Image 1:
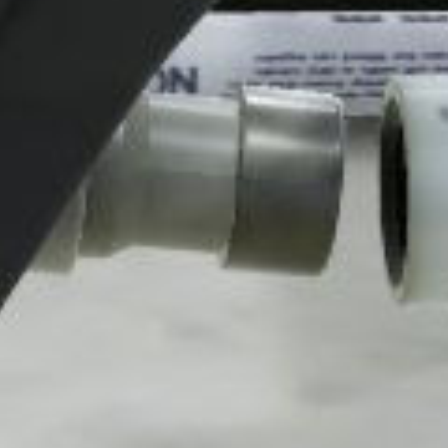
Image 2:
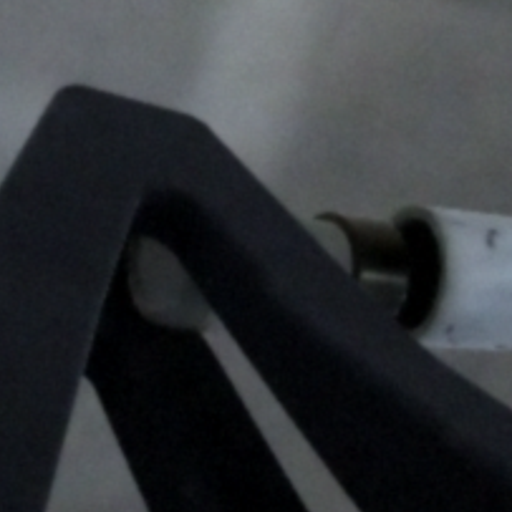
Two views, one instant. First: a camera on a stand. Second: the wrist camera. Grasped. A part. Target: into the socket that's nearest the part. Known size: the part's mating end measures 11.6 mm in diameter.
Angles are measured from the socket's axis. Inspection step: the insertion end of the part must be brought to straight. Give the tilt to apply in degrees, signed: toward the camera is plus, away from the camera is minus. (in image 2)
7°
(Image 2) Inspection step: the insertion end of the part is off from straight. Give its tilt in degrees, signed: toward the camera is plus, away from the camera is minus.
-7°
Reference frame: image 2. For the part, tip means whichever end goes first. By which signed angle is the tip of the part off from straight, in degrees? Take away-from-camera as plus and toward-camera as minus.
+7°
